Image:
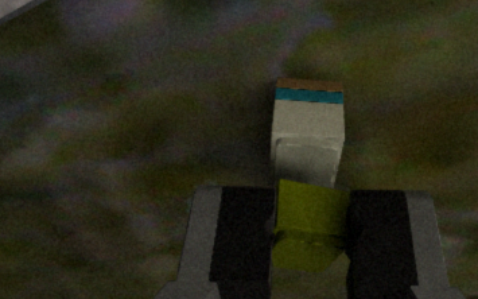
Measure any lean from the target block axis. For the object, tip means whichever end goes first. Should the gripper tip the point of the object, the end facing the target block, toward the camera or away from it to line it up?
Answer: Away from it
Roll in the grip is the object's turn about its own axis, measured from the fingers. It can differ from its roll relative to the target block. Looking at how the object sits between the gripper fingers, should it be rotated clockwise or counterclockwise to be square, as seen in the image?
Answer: Counterclockwise
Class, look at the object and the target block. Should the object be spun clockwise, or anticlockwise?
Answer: anticlockwise
